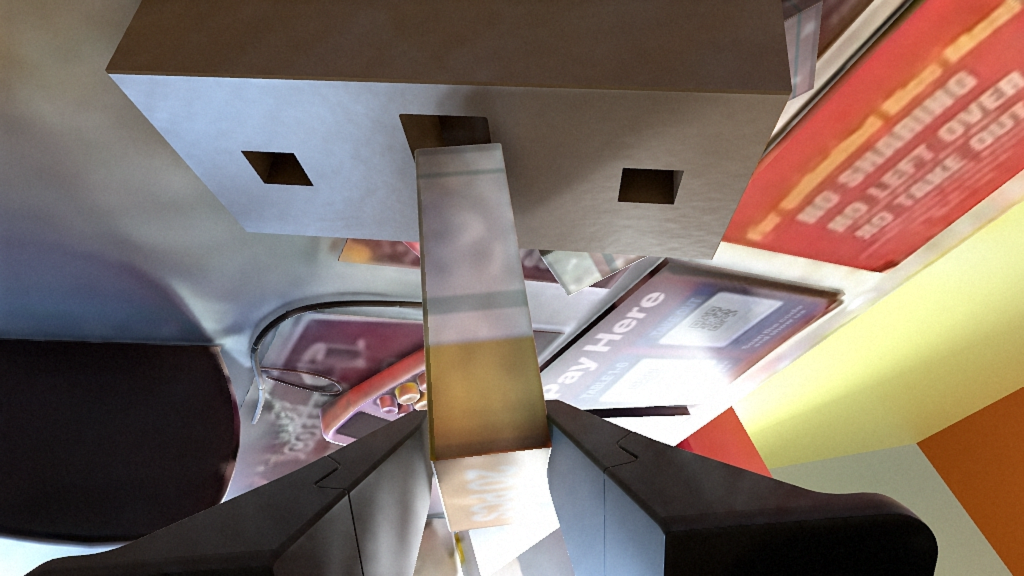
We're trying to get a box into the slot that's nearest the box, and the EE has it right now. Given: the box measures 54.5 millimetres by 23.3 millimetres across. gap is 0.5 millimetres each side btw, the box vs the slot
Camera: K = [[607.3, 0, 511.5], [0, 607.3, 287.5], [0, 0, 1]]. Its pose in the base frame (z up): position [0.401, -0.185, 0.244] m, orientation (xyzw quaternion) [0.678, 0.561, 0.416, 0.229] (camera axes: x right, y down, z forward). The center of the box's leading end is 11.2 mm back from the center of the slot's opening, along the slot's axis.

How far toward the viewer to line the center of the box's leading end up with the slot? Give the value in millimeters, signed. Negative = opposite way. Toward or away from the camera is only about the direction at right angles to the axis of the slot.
2.2

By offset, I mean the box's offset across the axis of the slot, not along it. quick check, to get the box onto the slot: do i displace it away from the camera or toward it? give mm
toward the camera, 2.2 mm

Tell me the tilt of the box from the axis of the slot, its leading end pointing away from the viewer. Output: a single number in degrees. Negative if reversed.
12

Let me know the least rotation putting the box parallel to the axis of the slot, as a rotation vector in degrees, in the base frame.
[14, 9, 2]

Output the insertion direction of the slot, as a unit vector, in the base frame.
[-0.15, 0.41, -0.90]

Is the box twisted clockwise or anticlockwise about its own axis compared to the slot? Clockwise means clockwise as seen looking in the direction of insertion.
clockwise

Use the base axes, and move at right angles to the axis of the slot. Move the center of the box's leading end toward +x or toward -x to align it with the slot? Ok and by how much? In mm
-x, 2.9 mm

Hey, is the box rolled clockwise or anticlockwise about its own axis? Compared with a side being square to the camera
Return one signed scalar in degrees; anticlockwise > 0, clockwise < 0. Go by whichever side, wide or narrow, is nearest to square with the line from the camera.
-1

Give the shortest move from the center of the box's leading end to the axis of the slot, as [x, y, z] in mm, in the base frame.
[-2.9, -2.9, -0.8]

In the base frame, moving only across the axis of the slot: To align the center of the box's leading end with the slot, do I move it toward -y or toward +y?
-y

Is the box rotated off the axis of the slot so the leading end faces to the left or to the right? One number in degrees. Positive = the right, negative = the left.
-11
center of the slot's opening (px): [457, 177]
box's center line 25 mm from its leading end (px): [470, 280]
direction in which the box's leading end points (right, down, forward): [-0.12, -0.81, 0.57]
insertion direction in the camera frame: [0.11, -0.90, 0.43]
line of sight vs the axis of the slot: 55°
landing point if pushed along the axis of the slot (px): [468, 183]
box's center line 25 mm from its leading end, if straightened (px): [450, 288]
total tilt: 16°
